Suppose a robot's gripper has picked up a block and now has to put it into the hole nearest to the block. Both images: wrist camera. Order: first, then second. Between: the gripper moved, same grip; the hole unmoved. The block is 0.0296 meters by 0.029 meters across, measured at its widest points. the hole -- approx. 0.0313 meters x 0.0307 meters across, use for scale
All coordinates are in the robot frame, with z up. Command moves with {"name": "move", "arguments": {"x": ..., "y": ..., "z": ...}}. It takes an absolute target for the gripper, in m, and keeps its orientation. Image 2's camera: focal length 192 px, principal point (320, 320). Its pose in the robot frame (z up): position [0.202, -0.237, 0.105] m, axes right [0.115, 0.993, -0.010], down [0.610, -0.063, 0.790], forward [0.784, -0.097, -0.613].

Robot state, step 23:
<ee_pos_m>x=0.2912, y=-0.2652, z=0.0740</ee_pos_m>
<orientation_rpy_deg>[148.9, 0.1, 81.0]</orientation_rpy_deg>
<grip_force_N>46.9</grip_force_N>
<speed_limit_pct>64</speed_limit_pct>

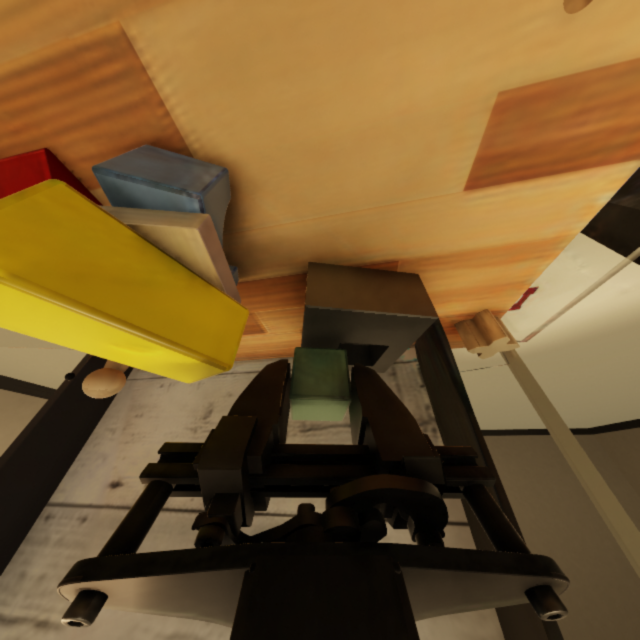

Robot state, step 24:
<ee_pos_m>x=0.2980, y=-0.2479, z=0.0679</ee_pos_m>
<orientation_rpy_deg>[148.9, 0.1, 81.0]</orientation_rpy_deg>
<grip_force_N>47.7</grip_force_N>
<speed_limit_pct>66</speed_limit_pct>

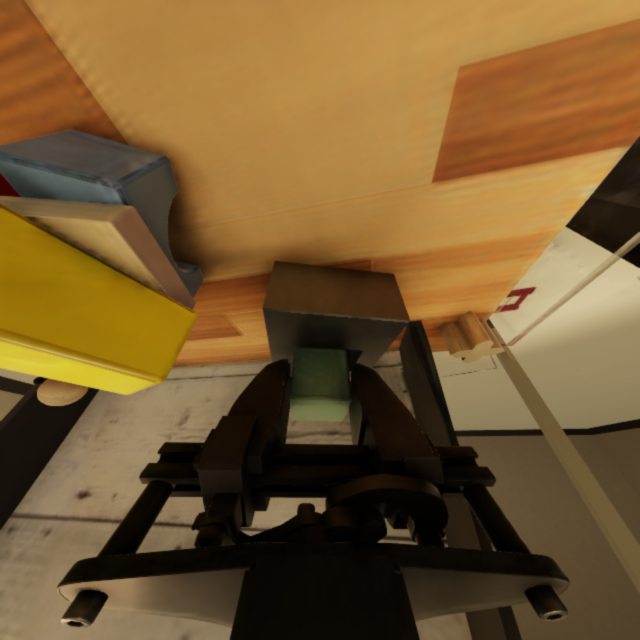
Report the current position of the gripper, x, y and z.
x=0.2980, y=-0.2479, z=0.0679
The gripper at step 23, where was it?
x=0.2912, y=-0.2652, z=0.0740
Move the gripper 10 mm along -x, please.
{"name": "move", "arguments": {"x": 0.2880, "y": -0.2479, "z": 0.0679}}
